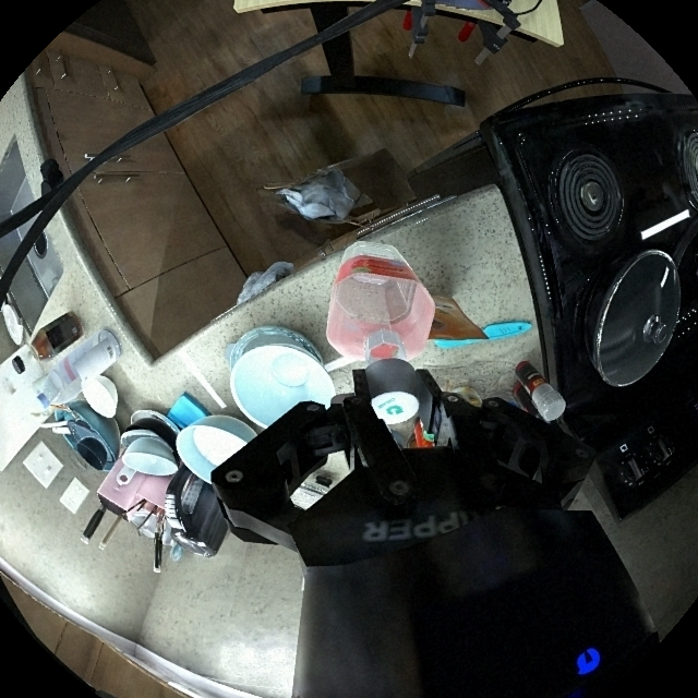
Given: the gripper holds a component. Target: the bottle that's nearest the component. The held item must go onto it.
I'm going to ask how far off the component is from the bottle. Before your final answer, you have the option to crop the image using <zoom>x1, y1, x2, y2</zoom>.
<zoom>340, 290, 460, 410</zoom>
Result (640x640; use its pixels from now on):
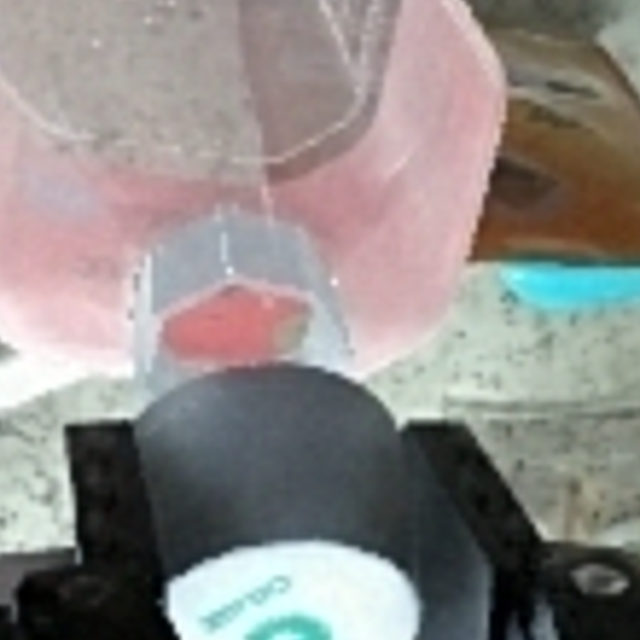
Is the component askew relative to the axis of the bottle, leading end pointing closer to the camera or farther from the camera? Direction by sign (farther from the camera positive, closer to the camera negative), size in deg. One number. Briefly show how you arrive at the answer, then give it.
Leading end at [257, 468]
20 mm back along its center line: [277, 609]
If it were straight, that would be at [272, 578]
The difference has a component of 34.3 px farther from the camera
At about 7.67 px/mm, that's 34.3 / 7.67 = 4.5 mm
Its rear end leans asin(4.5 / 20) = 13° that way, so its leading end points closer to the camera
Final answer: -13
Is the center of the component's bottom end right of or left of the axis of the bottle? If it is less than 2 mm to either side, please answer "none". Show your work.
Leading end at [257, 468], bottle at [243, 373]
Gap along the axis ≈ 20.8 mm
Pushed straight on, it lands at [244, 374]
Its miss has a component of 0.8 px right
Scale that way ≈ 8.15 px/mm
Offset = 0.8 / 8.15 = 0.1 mm
Final answer: none
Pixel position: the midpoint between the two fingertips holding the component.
[260, 496]
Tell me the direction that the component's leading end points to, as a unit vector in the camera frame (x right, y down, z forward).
[-0.01, -0.65, 0.76]
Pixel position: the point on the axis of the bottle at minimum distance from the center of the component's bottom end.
[256, 467]
